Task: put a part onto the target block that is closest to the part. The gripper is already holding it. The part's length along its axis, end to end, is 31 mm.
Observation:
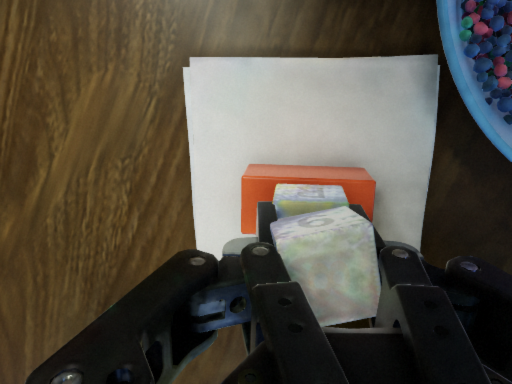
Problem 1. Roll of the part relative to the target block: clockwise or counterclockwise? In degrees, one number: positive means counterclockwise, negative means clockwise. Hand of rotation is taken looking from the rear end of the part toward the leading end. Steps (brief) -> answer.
Across its leading end, its midline runs from [274, 258] to [352, 244]
Matched to the target block, that would run from [273, 251] to [352, 251]
So it's rolled about 10° counterclockwise
=> 10

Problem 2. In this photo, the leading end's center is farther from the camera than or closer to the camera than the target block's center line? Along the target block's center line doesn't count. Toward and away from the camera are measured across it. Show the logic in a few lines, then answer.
Leading end at [313, 251], target block at [309, 238]
Gap along the axis ≈ 9.2 mm
Pushed straight on, it lands at [312, 242]
Its miss has a component of 4.4 px farther from the camera
Scale that way ≈ 2.41 px/mm
Offset = 4.4 / 2.41 = 1.8 mm
=> farther

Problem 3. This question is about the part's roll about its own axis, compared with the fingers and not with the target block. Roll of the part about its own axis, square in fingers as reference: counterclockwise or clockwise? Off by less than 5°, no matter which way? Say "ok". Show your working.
Across its leading end, its midline runs from [274, 258] to [352, 244]
Square in the fingers, that would run from [273, 250] to [352, 251]
So it's rolled about 11° counterclockwise
=> counterclockwise

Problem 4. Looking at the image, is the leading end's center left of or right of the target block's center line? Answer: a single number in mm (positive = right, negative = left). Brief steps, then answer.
Leading end at [313, 251], target block at [309, 238]
Gap along the axis ≈ 9.2 mm
Pushed straight on, it lands at [312, 242]
Its miss has a component of 2.5 px right
Scale that way ≈ 2.57 px/mm
Offset = 2.5 / 2.57 = 1.0 mm
=> 1.0

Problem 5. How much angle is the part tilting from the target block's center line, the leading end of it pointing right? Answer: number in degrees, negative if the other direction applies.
-8

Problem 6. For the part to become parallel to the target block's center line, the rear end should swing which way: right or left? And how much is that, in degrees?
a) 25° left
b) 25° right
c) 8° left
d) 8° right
c

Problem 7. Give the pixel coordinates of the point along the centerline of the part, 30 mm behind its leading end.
[331, 279]

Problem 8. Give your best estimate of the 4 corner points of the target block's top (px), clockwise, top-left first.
[272, 200], [350, 203], [345, 274], [270, 270]

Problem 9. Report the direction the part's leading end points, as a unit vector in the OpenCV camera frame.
[-0.04, -0.14, 0.99]

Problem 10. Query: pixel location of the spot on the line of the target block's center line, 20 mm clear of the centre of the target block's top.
[311, 258]
